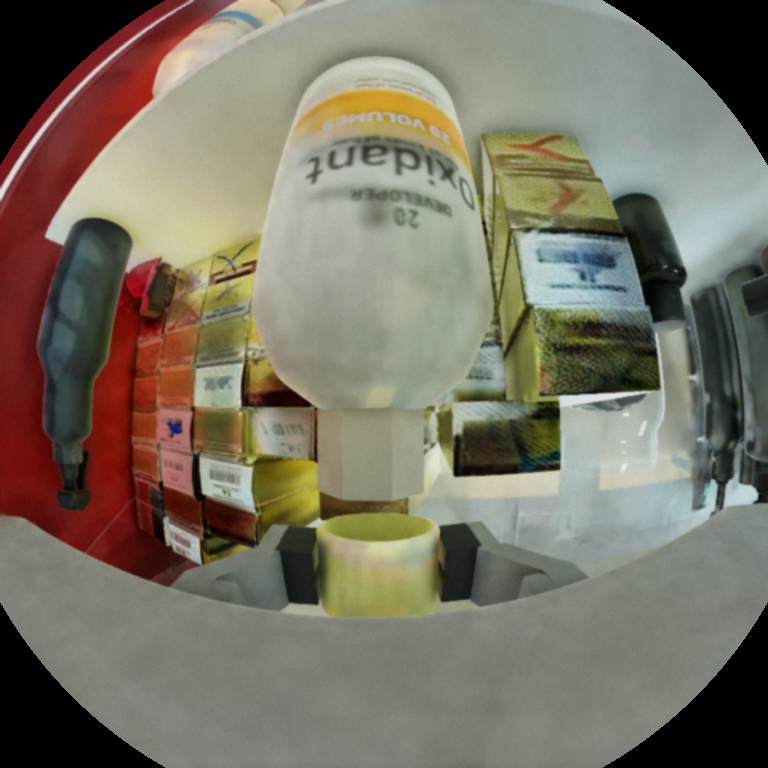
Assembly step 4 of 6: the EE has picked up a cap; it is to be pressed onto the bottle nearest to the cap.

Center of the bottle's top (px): (371, 488)
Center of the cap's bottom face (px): (378, 524)
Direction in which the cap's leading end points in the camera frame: [-0.01, -0.98, 0.19]

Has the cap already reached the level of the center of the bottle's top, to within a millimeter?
No
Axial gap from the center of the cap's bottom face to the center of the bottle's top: 11.1 mm
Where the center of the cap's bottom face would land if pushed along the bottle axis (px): (377, 486)

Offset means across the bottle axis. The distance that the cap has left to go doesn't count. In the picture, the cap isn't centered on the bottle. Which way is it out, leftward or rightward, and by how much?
Rightward, 1.6 mm

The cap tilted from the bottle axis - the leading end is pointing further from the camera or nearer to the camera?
Further

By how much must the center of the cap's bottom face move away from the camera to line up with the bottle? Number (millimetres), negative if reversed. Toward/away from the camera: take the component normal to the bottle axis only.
-1.8

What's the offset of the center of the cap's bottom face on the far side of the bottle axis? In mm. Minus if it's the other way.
1.8
